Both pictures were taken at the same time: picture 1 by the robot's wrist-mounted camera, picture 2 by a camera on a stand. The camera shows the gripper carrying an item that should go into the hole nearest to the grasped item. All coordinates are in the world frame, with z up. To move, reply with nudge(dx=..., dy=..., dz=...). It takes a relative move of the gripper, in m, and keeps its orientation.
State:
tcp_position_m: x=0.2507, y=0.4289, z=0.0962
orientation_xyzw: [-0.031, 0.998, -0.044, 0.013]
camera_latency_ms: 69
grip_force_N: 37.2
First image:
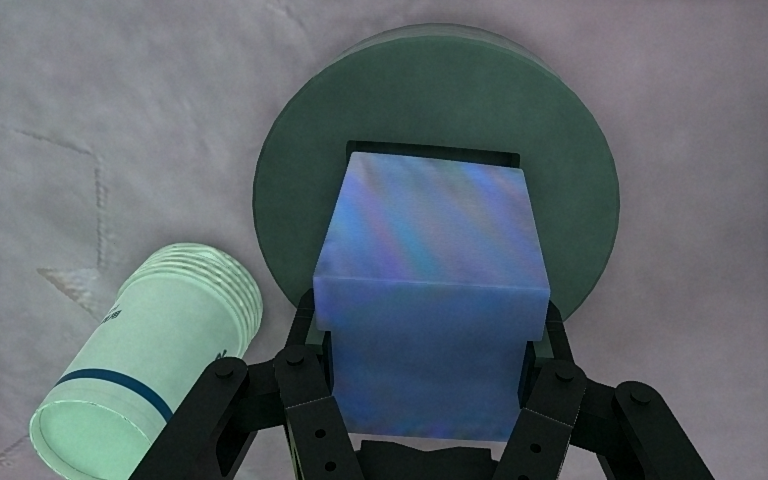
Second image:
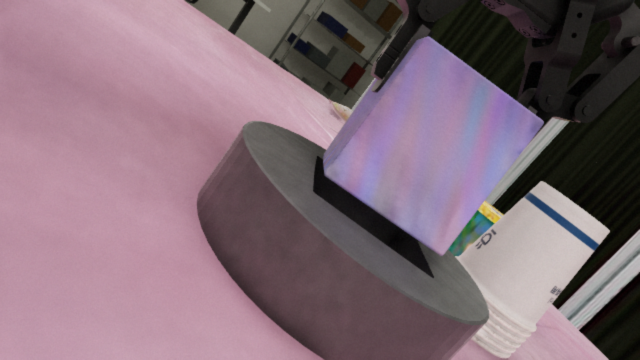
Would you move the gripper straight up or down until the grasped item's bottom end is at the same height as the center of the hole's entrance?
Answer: nudge(dx=0.0000, dy=0.0000, dz=-0.0064)

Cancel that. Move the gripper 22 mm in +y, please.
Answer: nudge(dx=0.0000, dy=0.0220, dz=0.0000)
